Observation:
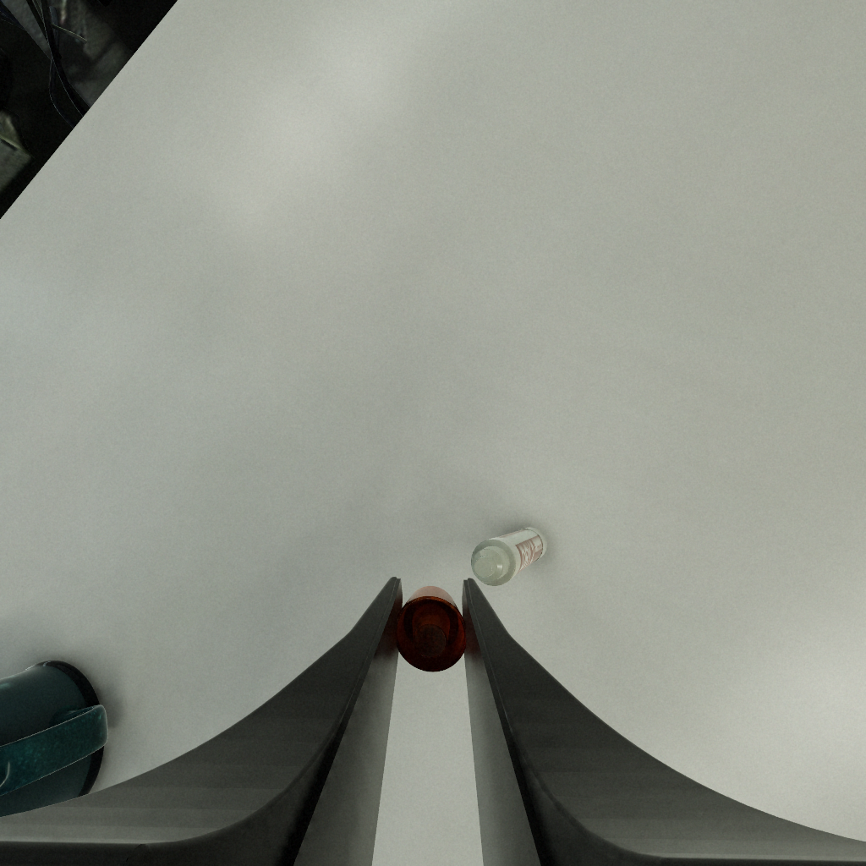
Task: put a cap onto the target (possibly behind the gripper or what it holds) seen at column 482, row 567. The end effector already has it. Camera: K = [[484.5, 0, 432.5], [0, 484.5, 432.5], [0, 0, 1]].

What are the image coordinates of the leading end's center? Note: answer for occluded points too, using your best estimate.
(432, 610)
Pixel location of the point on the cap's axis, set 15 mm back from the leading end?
(427, 627)
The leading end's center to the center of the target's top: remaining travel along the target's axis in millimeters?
Hard to tell from nearly end-on: probably 21 to 39 mm. A side view would help.
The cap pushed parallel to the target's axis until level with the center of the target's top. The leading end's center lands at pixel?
(456, 594)
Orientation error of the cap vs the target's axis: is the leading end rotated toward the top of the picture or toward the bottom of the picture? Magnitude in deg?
4° up
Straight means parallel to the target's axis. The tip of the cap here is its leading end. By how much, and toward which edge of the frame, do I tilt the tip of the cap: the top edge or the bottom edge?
4° toward the bottom edge
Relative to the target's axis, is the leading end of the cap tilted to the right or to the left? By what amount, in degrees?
14° left
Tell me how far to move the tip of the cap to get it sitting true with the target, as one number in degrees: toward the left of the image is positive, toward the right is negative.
-14°
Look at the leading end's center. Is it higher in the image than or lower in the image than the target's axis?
Lower
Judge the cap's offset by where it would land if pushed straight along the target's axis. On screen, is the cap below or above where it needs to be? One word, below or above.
below
